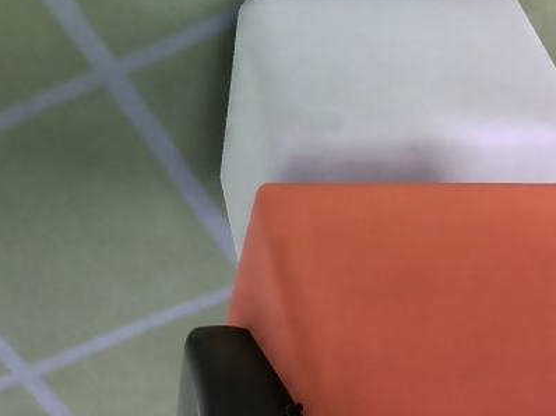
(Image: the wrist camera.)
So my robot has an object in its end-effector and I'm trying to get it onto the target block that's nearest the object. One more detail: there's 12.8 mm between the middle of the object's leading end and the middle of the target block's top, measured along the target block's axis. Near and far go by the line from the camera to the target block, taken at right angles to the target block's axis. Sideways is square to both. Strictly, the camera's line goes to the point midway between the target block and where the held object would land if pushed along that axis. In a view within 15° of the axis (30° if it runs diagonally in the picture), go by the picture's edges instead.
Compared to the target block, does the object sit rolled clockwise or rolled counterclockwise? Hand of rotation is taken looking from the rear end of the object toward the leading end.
Clockwise

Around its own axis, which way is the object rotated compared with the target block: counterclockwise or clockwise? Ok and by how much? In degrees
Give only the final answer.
Clockwise, 2°

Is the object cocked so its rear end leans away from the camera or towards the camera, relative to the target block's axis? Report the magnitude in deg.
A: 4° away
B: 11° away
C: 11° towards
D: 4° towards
A

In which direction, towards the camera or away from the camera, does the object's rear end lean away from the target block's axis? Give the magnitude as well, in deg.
Away, 4°

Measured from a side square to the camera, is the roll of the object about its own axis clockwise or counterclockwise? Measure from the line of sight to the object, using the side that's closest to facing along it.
Clockwise

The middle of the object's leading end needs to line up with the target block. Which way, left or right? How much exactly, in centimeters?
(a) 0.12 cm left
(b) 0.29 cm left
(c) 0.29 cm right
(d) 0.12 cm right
c

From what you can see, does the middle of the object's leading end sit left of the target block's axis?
Yes

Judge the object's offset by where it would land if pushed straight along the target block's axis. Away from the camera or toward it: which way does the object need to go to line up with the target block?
away

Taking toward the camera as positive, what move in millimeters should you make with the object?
-8.1 mm

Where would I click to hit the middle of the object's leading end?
(402, 294)

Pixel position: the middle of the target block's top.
(415, 243)

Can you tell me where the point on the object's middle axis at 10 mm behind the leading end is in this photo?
(430, 382)

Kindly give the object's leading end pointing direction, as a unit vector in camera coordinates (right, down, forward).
[-0.03, -0.66, 0.75]

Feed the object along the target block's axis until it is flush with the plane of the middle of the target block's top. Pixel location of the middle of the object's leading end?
(372, 203)
